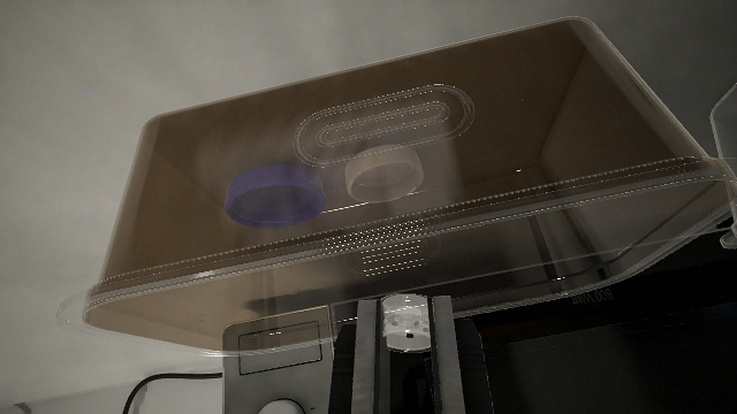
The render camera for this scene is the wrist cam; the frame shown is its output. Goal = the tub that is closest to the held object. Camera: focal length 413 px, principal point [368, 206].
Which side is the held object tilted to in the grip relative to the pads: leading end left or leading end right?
Right
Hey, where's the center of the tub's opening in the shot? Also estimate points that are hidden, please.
[405, 298]
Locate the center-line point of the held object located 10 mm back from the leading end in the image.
[407, 336]
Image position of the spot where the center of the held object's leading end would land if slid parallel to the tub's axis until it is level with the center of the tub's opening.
[406, 294]
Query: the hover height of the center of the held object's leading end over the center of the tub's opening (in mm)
3.1
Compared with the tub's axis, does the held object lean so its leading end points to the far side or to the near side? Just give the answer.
Far side
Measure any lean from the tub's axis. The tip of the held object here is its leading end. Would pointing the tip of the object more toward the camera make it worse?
No
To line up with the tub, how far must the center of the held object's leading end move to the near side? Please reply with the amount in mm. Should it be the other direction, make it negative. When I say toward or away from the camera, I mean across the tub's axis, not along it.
-4.7
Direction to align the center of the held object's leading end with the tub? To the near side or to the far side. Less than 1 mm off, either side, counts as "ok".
Far side
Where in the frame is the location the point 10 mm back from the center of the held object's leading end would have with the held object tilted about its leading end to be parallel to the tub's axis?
[414, 338]
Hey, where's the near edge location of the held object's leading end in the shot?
[406, 290]
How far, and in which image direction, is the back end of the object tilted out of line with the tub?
12° to the left
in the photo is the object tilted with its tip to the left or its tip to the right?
right
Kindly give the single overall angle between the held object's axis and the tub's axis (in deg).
17
